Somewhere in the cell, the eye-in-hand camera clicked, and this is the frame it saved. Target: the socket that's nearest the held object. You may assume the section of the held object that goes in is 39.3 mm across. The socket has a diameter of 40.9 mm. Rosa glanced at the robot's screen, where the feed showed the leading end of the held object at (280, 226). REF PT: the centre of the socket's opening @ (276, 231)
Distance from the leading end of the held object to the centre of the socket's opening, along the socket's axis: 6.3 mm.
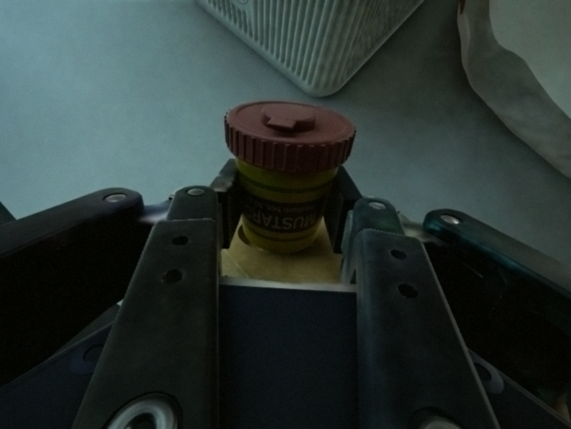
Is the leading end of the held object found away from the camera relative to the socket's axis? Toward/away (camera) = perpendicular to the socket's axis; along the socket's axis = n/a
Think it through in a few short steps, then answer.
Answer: Leading end at (280, 226), socket at (276, 231)
Gap along the axis ≈ 6.3 mm
Pushed straight in, it lands at (279, 237)
Its miss has a component of 5.8 px toward the camera
Scale that way ≈ 0.9 px/mm
Offset = 5.8 / 0.9 = 6.4 mm
Answer: no

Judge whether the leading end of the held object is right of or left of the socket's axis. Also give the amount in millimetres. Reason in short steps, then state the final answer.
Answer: Leading end at (280, 226), socket at (276, 231)
Gap along the axis ≈ 6.3 mm
Pushed straight in, it lands at (279, 237)
Its miss has a component of 4.0 px right
Scale that way ≈ 1.88 px/mm
Offset = 4.0 / 1.88 = 2.1 mm
Answer: right, 2.1 mm

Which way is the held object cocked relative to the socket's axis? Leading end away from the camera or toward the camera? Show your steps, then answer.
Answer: If it were straight, the held object would be seen about 63° from end-on
It's seen about 49° from end-on
Its tail end leans 63 - 49 = 14° toward the camera, so its leading end points away from the camera
Answer: away

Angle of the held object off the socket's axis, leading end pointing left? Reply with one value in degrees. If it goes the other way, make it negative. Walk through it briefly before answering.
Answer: Leading end at (280, 226)
50 mm back along its center line: (290, 129)
If it were straight, that would be at (288, 122)
The difference has a component of 2.1 px right
At about 2.46 px/mm, that's 2.1 / 2.46 = 0.9 mm
Its tail end leans asin(0.9 / 50) = 1° that way, so its leading end points left
Answer: 1
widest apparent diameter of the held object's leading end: 75 px
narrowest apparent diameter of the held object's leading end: 49 px
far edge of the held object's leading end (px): (281, 205)
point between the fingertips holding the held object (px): (284, 183)
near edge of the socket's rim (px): (274, 252)
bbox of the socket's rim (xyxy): [237, 216, 313, 252]
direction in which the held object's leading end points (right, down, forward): [-0.09, 0.78, 0.62]
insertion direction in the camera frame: [-0.07, 0.91, 0.40]
